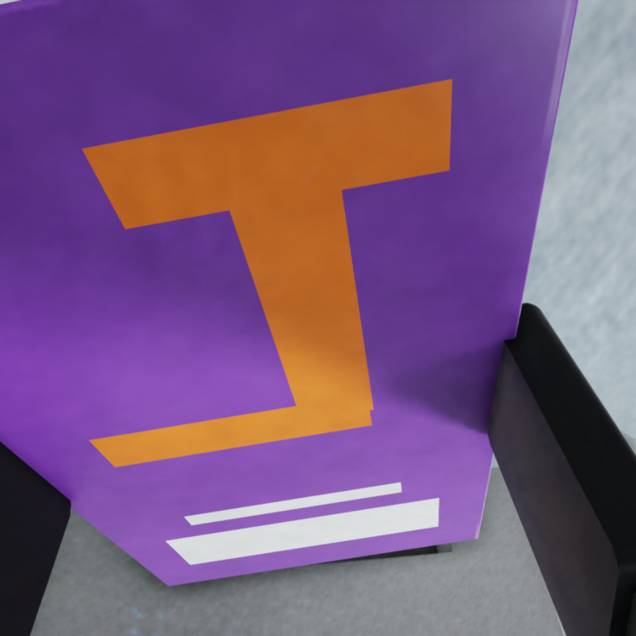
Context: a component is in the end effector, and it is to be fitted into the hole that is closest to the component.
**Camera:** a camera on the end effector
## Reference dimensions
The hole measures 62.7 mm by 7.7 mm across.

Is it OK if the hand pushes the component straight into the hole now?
No. Swing the component's rear end 8° right and 3° away from the camera, pivoting on its leading end. Move the component 2.1 mm left and 4.5 mm away from the camera. Then push it straight in.
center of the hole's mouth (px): (309, 547)
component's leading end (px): (319, 545)
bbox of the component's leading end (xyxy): [167, 504, 478, 586]
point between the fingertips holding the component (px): (260, 382)
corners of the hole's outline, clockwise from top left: (166, 542), (445, 518), (453, 551), (164, 578)
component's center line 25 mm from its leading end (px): (298, 499)
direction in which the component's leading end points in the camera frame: [0.14, 0.57, 0.81]
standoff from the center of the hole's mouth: 13.5 mm
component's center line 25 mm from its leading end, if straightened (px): (320, 491)
